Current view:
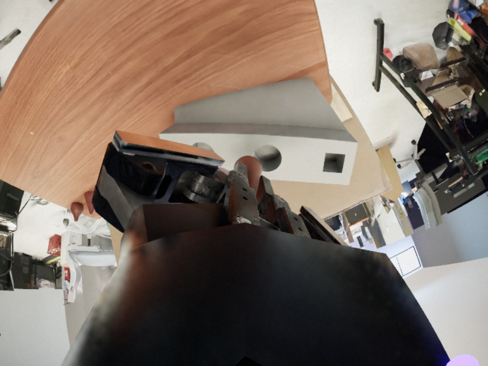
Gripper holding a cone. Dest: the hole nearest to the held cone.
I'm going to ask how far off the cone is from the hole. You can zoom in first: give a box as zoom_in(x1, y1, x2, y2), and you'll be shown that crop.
zoom_in(200, 130, 300, 230)
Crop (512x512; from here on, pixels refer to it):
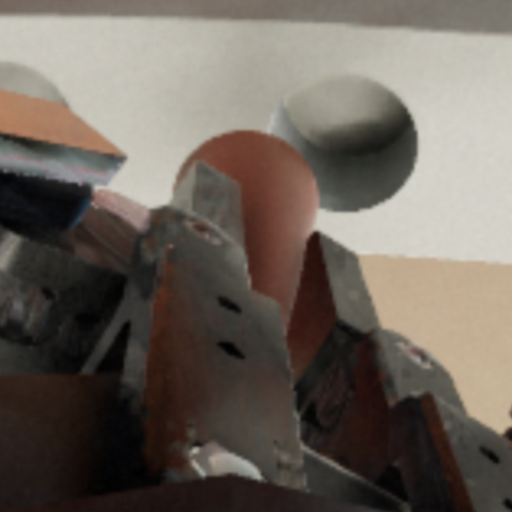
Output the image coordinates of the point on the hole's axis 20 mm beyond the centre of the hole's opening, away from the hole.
(334, 188)
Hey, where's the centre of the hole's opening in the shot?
(342, 144)
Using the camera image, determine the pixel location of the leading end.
(245, 202)
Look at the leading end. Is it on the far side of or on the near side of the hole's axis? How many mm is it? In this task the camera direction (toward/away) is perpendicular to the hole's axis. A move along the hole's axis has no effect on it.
0.2 mm to the near side
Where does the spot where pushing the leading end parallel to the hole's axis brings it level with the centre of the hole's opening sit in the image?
(270, 125)
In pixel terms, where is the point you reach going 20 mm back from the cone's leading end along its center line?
(247, 236)
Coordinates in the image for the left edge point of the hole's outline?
(268, 126)
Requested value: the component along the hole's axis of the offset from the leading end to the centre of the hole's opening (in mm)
33.9
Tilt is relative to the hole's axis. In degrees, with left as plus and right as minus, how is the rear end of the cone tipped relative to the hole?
-7°
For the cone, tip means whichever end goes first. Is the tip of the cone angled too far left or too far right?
Too far left
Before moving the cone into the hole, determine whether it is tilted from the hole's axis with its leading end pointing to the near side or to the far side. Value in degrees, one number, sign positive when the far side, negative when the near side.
13
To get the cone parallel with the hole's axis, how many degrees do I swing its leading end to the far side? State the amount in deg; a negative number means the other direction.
-13
